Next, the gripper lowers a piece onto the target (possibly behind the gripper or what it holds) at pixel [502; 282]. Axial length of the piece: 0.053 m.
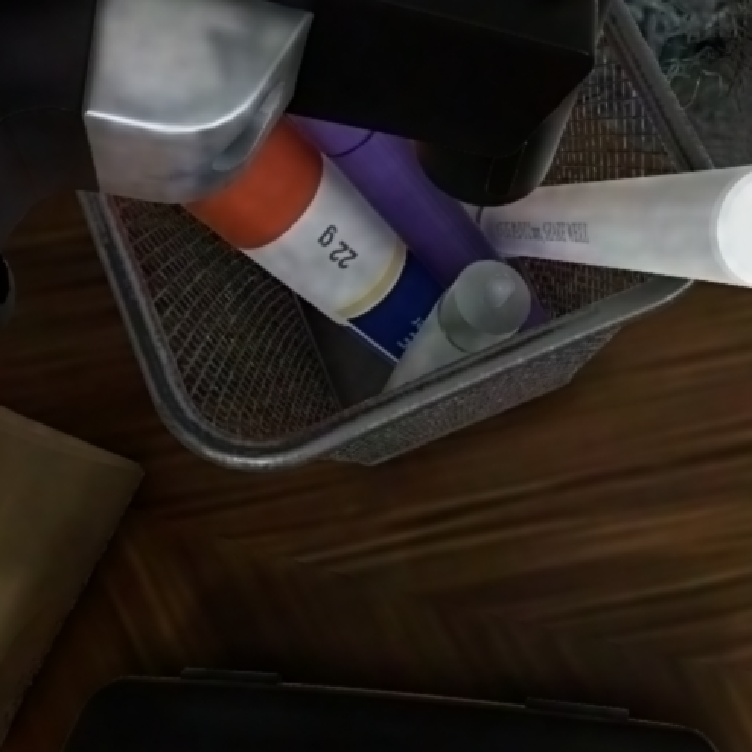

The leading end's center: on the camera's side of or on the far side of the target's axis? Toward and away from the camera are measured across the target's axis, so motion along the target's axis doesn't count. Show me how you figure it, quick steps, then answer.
Leading end at (482, 143), target at (502, 282)
Gap along the axis ≈ 32.9 mm
Pushed straight on, it lands at (491, 248)
Its miss has a component of 34.5 px away from the camera
Scale that way ≈ 5.47 px/mm
Offset = 34.5 / 5.47 = 6.3 mm
So: far side
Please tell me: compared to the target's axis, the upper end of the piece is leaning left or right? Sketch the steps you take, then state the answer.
Leading end at (482, 143)
10 mm back along its center line: (495, 98)
If it were straight, that would be at (479, 98)
The difference has a component of 16.2 px right
At about 8.31 px/mm, that's 16.2 / 8.31 = 1.9 mm
Its upper end leans asin(1.9 / 10) = 11° that way, so its leading end points left
So: right
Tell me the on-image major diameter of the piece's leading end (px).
142
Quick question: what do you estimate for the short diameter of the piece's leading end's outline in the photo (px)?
123
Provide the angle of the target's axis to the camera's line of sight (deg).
22
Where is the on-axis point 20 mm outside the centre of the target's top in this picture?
(499, 230)
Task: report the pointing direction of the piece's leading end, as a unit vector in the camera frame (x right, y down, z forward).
[-0.17, 0.24, 0.96]
